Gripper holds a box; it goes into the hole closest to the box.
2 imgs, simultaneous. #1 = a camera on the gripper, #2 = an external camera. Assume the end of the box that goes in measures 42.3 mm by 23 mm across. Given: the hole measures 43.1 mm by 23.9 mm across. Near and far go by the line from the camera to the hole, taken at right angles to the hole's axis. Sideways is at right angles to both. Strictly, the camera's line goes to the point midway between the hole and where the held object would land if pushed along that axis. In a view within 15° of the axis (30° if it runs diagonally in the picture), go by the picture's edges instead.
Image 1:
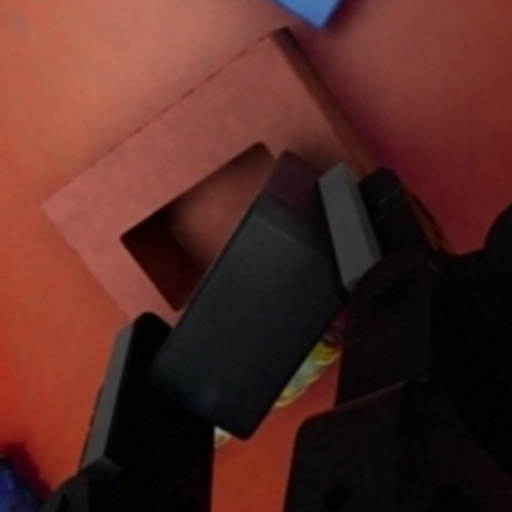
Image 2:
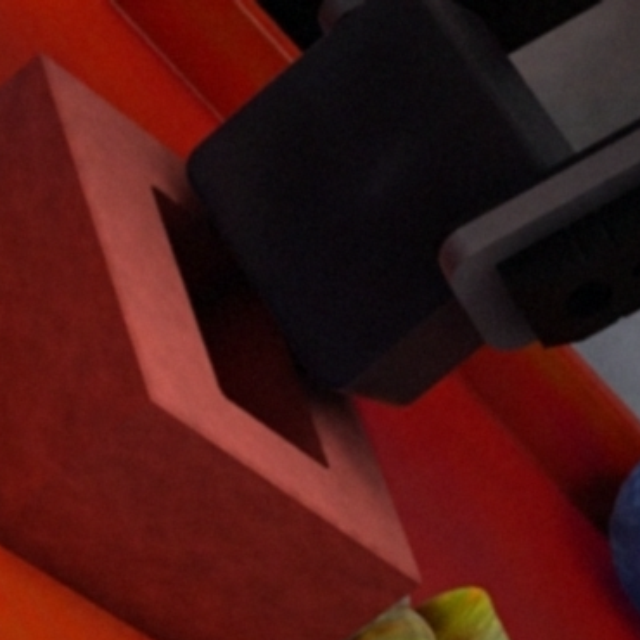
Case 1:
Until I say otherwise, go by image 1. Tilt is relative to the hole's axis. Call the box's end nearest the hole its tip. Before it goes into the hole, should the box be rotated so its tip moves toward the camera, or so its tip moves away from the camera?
It should be rotated so its tip moves toward the camera.

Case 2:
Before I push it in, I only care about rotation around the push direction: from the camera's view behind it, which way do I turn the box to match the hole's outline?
Clockwise

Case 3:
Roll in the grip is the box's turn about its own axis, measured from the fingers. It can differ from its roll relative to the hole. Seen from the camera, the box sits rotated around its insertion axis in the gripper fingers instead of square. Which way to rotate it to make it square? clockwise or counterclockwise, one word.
clockwise

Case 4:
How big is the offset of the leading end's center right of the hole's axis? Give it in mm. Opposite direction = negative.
15

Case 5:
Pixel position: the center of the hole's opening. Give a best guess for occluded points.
(216, 230)

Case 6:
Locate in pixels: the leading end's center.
(280, 247)

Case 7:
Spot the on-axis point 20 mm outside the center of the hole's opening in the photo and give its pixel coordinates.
(194, 262)

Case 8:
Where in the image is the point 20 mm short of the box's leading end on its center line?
(268, 279)

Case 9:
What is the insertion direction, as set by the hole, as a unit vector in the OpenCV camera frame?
[0.14, -0.30, 0.94]

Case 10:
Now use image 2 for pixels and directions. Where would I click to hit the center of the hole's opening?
(239, 325)

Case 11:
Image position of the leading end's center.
(284, 291)

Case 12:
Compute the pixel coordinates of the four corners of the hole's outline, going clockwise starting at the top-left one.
(148, 181), (256, 261), (333, 473), (221, 395)

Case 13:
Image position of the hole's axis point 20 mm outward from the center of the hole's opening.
(350, 237)

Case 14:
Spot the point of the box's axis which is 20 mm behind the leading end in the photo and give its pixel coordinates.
(391, 202)

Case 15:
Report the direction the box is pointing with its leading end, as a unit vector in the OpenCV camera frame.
[-0.73, 0.61, 0.33]

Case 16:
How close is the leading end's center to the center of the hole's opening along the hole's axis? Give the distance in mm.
3 mm

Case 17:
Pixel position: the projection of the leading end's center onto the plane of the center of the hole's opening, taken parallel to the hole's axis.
(268, 305)

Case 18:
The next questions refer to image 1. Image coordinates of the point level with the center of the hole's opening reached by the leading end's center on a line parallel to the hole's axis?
(282, 243)

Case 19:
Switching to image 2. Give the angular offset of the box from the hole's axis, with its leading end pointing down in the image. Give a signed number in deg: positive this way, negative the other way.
2

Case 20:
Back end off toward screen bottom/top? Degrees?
Toward screen top, 2°
